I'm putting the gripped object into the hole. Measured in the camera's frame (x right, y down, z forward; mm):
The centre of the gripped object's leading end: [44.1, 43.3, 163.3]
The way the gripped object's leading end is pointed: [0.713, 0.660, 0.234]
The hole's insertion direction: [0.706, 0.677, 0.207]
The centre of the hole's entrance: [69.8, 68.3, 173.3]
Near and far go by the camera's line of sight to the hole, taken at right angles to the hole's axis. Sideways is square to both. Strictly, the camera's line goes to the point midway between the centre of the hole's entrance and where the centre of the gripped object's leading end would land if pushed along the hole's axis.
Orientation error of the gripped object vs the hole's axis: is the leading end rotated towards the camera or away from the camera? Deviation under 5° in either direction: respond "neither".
neither
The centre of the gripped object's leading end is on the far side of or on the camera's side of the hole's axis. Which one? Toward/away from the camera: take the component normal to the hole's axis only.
Camera's side
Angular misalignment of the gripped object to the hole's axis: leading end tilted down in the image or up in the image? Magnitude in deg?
Up, 1°
